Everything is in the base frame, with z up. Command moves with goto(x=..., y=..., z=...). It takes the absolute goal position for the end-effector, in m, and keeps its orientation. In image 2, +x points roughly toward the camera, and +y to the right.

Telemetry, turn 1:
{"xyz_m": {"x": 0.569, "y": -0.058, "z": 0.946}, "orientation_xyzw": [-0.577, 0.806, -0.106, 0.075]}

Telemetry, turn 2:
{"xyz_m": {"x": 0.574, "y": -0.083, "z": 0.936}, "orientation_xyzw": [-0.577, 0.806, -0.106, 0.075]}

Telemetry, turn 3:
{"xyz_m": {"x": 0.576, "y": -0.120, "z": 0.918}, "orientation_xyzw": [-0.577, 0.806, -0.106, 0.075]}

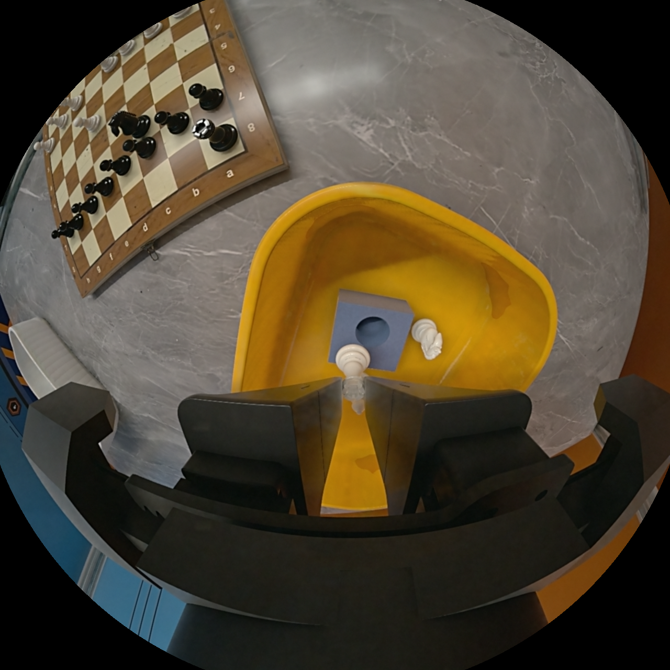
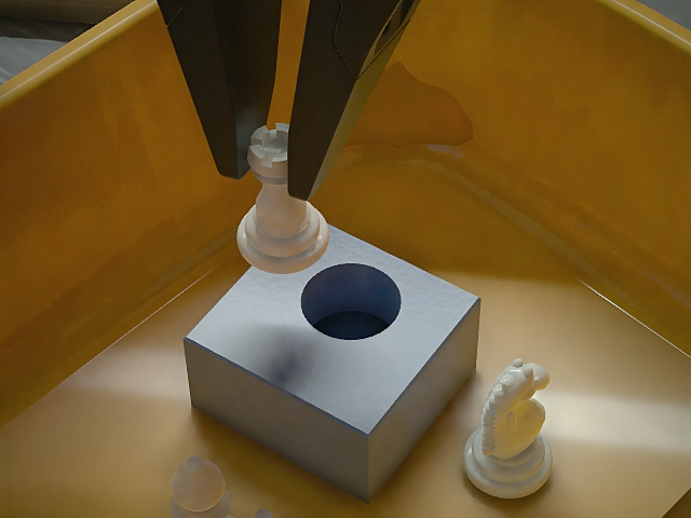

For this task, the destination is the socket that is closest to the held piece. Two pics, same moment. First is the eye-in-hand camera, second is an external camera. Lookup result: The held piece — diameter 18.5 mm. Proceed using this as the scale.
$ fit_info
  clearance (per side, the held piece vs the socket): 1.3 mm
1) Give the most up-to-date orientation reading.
[-0.577, 0.806, -0.106, 0.075]
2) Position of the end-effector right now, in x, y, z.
{"x": 0.576, "y": -0.120, "z": 0.918}
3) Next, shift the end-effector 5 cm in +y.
goto(x=0.576, y=-0.070, z=0.918)
